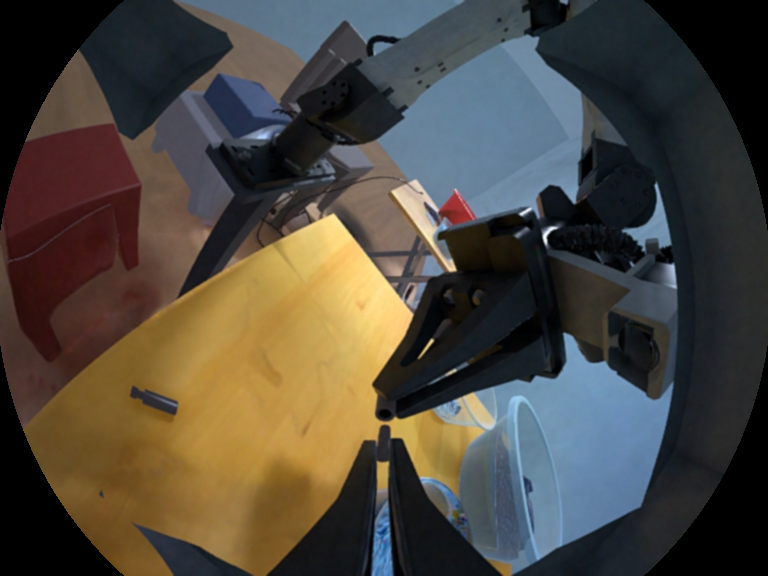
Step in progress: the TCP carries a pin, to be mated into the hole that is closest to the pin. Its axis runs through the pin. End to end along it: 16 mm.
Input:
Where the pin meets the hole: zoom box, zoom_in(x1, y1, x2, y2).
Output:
zoom_in(330, 380, 430, 480)
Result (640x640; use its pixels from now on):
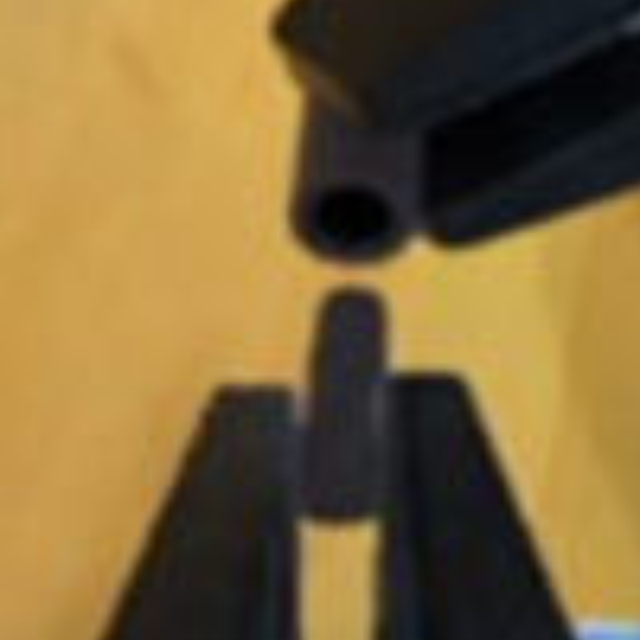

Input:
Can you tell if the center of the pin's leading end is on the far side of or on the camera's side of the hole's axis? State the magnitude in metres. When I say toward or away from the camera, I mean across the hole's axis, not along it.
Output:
far side, 0.0043 m

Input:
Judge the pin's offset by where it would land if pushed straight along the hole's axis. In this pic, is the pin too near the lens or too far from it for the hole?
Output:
Too far

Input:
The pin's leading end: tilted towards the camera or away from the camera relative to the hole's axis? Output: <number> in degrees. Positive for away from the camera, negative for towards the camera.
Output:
0

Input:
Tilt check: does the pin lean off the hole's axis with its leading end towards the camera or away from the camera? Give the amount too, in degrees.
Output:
0 degrees

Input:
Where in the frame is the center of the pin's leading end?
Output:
[353, 308]

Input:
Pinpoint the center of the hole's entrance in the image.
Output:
[351, 221]

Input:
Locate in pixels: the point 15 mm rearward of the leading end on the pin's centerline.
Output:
[336, 482]

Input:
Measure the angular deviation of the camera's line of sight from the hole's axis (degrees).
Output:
42 degrees

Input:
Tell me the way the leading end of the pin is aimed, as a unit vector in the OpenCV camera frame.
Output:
[0.07, -0.26, 0.96]

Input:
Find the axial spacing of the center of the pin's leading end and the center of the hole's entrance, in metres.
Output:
0.0038 m

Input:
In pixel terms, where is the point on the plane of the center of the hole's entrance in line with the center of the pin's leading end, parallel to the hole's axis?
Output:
[356, 269]

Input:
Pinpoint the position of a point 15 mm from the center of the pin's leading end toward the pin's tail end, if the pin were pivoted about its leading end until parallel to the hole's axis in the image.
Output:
[339, 481]

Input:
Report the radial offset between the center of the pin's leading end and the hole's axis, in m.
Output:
0.0044 m
